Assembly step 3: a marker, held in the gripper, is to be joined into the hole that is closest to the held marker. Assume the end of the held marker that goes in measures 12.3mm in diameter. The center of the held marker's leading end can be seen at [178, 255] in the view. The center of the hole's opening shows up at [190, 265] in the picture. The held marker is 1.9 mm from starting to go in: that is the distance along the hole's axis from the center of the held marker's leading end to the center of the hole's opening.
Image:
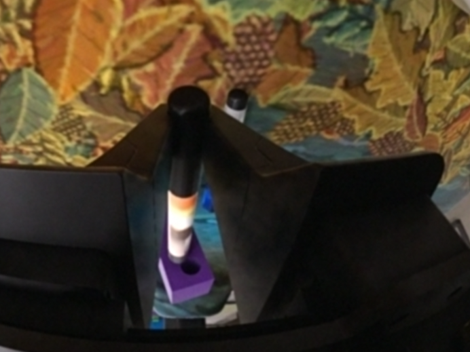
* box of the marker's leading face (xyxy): [169, 247, 187, 264]
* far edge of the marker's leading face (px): [179, 247]
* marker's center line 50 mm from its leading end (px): [180, 222]
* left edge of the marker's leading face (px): [169, 254]
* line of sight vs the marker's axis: 20°
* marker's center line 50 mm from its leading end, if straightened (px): [179, 220]
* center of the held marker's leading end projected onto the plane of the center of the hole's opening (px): [178, 256]

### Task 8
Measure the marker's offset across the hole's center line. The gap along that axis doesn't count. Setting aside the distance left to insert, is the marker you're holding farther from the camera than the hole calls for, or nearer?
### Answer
Farther

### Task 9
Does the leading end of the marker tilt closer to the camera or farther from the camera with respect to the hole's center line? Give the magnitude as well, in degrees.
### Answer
farther, 1°

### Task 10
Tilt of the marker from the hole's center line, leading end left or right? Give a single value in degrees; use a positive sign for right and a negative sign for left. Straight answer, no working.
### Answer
-1

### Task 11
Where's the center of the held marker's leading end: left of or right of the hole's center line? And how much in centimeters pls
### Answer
left, 0.87 cm

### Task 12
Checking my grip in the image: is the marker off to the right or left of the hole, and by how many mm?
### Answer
Left, 8.7 mm
